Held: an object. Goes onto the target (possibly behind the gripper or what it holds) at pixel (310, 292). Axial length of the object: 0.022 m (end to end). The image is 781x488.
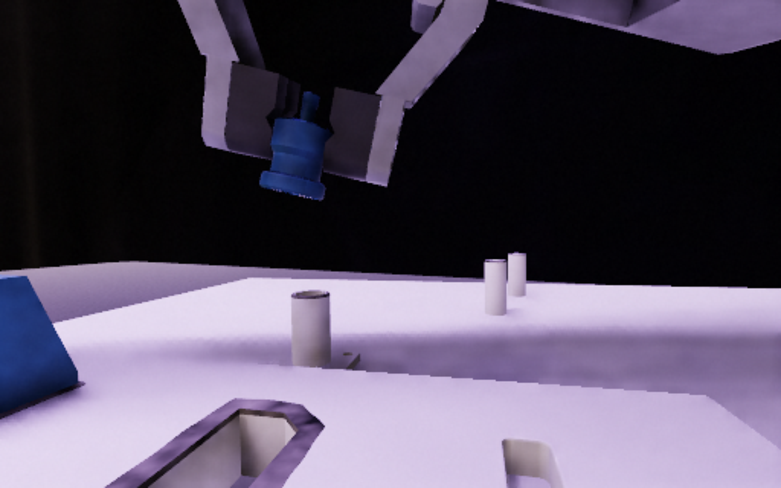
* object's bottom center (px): x=291, y=193
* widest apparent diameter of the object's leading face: 66 px
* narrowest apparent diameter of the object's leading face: 1 px
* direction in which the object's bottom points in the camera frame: [-0.22, 0.98, 0.05]
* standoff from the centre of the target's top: 0.0215 m
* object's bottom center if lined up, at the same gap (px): x=308, y=192
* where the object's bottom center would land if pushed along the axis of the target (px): x=293, y=291

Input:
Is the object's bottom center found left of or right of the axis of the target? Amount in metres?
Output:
0.0036 m left

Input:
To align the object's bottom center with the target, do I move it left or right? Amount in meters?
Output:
0.0036 m right

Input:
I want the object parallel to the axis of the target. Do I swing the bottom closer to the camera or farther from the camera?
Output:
closer

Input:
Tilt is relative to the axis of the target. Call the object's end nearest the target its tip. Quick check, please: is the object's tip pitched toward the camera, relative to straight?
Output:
No

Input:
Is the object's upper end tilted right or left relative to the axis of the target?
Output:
right
